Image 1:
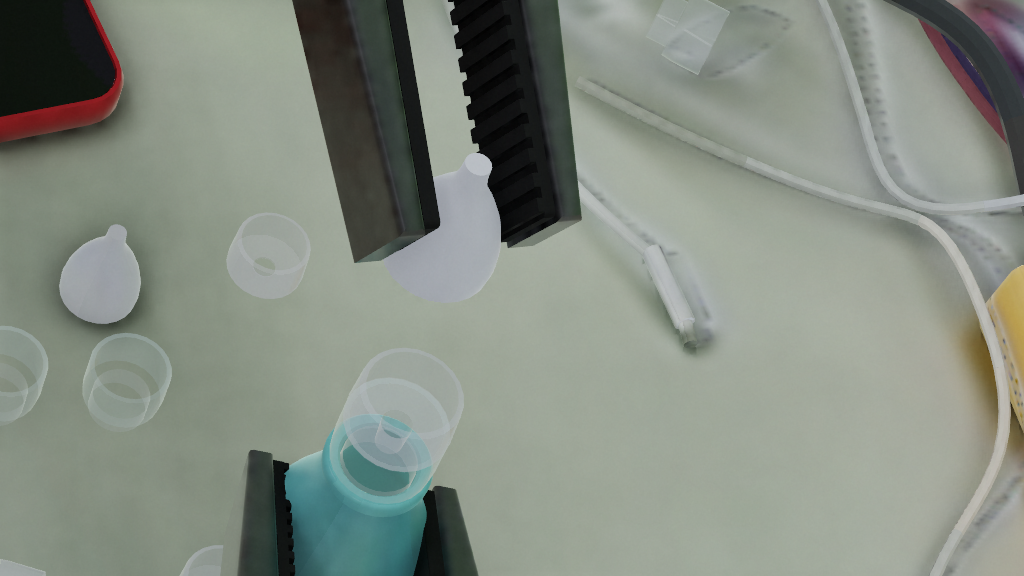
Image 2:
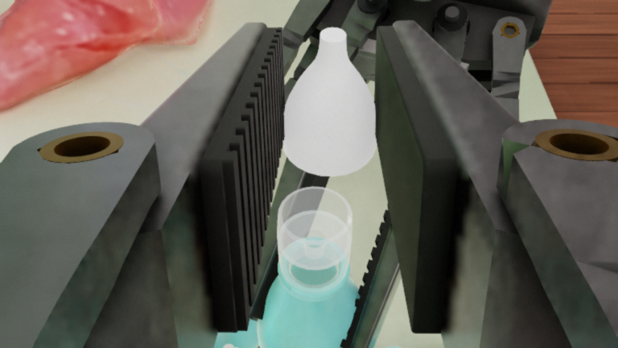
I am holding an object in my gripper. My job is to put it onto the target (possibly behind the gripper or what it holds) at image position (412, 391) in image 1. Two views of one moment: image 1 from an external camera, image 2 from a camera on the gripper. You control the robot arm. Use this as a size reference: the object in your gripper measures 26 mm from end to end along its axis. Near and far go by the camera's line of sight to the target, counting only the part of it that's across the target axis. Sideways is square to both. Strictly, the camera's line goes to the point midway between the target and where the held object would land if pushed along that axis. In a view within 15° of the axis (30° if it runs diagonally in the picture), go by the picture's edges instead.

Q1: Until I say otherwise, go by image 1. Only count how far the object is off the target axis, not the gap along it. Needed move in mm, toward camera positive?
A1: 3.8 mm

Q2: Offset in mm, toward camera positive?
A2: -3.8 mm

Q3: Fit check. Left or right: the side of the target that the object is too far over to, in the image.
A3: Left

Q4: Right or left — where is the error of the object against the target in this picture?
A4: Left

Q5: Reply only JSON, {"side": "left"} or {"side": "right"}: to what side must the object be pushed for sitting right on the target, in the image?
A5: {"side": "right"}
